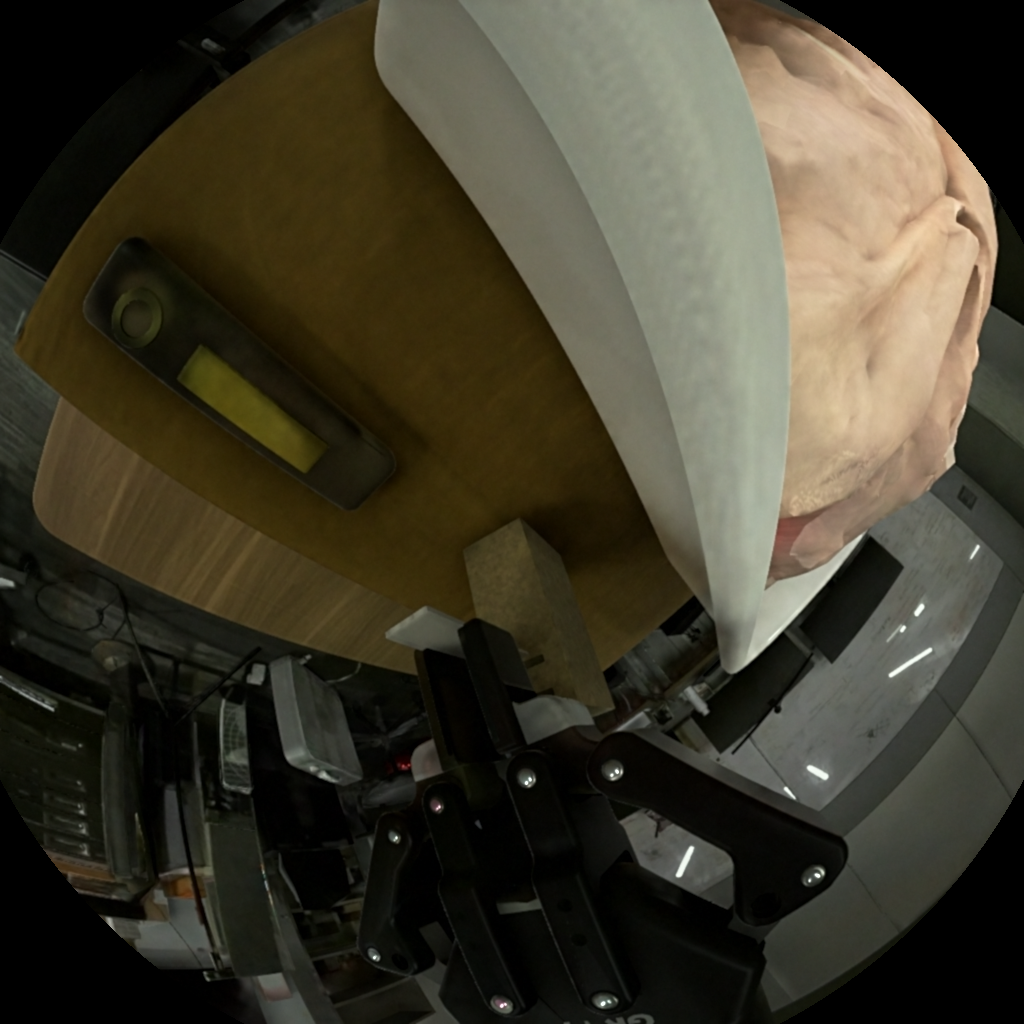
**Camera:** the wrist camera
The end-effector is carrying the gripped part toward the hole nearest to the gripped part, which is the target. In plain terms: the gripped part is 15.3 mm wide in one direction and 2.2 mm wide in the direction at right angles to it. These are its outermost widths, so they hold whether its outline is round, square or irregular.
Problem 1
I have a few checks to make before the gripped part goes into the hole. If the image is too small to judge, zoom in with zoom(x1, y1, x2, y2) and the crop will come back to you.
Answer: zoom(440, 570, 610, 740)
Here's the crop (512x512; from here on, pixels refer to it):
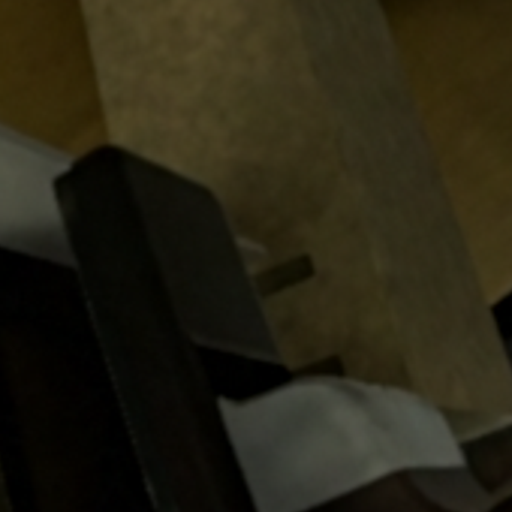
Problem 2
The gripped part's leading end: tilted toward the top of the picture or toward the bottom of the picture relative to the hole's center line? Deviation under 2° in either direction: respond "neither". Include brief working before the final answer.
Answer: Leading end at (226, 273)
30 mm back along its center line: (77, 223)
If it were straight, that would be at (78, 223)
The difference has a component of 0.7 px toward the bottom of the picture
At about 9.91 px/mm, that's 0.7 / 9.91 = 0.1 mm
Its rear end leans asin(0.1 / 30) = 0° that way
Final answer: neither
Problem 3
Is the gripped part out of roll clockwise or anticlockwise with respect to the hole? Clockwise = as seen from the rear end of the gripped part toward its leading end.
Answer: anticlockwise
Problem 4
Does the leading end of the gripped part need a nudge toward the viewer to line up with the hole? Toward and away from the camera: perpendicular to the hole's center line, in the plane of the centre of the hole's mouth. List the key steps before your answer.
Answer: Leading end at (226, 273), hole at (253, 288)
Gap along the axis ≈ 2.3 mm
Pushed straight in, it lands at (236, 277)
Its miss has a component of 20.1 px away from the viewer
Scale that way ≈ 7.21 px/mm
Offset = 20.1 / 7.21 = 2.8 mm
Final answer: yes
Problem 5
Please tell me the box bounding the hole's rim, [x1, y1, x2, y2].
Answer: [192, 251, 316, 324]
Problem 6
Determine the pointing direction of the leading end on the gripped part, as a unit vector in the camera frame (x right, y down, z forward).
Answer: [0.50, 0.46, 0.73]
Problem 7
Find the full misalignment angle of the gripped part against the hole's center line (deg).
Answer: 0°
